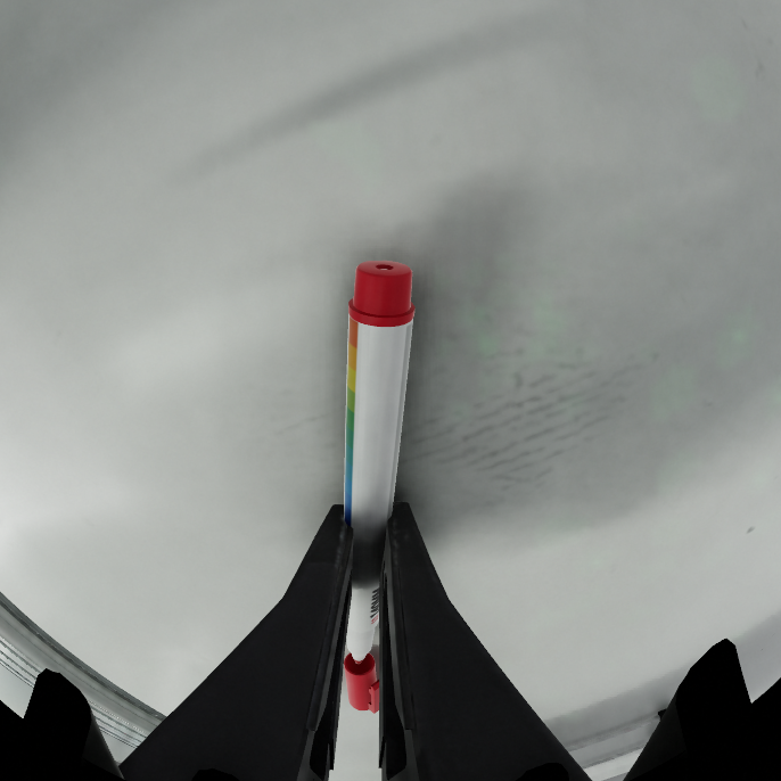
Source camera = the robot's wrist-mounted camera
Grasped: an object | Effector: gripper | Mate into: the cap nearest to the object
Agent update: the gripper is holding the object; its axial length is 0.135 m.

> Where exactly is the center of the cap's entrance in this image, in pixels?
[359, 662]
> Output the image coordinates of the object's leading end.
[358, 662]
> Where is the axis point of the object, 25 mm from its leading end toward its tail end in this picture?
[360, 632]
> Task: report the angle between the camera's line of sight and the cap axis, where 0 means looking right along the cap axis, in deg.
25
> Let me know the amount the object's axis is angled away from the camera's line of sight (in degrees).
23
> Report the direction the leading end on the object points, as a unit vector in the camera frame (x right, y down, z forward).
[-0.06, 0.89, 0.45]
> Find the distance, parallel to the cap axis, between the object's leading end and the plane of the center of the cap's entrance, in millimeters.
0.9 mm
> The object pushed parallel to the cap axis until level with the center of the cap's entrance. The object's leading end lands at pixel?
[358, 663]
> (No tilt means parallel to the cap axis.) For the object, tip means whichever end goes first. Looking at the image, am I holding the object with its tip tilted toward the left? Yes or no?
Yes
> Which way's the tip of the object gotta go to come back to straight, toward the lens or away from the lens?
Toward
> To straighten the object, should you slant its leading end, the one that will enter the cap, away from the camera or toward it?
toward
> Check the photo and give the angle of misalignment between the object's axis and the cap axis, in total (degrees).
4
